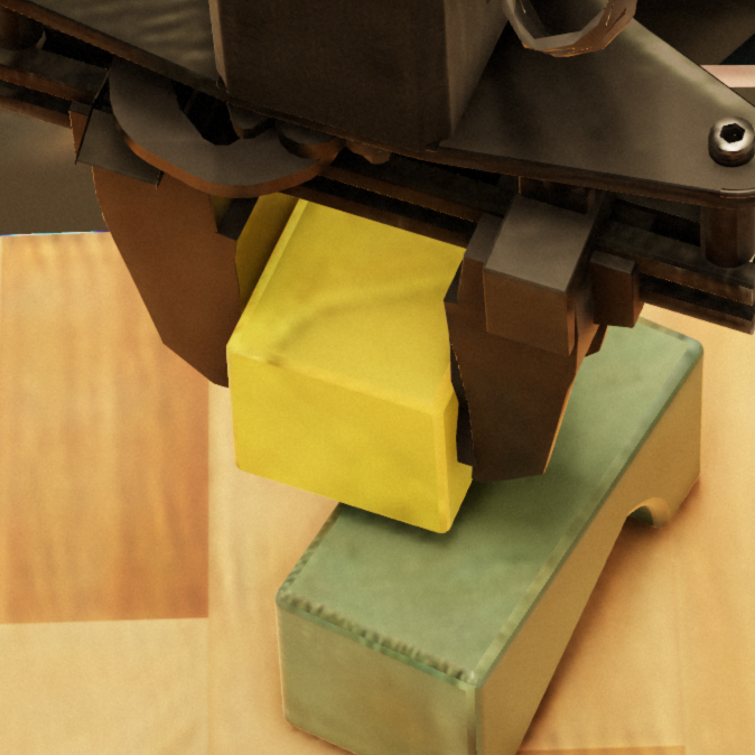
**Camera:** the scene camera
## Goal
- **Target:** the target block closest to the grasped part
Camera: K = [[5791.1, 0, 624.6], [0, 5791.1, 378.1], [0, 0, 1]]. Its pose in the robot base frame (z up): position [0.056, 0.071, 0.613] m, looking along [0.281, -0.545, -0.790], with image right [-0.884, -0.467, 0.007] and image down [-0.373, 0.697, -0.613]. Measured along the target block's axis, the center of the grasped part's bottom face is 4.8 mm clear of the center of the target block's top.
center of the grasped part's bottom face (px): (383, 413)
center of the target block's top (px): (492, 464)
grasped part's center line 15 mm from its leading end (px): (377, 347)
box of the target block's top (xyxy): [269, 254, 708, 687]
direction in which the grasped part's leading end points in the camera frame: [0.01, 0.55, 0.83]
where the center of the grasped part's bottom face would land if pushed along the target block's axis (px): (384, 436)
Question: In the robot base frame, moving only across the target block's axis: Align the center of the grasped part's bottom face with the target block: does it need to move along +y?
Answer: no
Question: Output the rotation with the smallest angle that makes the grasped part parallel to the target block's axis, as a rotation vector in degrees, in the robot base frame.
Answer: [4, 1, 0]
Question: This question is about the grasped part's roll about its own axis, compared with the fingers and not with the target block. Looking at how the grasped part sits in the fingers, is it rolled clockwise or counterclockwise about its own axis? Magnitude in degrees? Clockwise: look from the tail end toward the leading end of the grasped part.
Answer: 0°
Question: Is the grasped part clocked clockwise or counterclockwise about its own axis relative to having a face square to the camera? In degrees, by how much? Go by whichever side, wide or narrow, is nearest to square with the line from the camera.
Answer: 26° clockwise
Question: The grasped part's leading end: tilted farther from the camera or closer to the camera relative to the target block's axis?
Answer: farther
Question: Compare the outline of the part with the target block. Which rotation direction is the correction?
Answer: Clockwise
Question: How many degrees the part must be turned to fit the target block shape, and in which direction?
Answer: 7° clockwise
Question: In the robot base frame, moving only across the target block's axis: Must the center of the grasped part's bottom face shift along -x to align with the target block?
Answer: yes
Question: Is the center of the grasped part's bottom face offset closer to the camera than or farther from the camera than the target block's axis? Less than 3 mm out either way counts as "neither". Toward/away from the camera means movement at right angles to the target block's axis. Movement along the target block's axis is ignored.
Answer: farther
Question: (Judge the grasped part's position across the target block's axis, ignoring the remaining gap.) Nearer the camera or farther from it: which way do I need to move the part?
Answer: Nearer the camera.
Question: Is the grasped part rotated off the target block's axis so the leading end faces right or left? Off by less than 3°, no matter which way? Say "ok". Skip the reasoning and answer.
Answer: ok
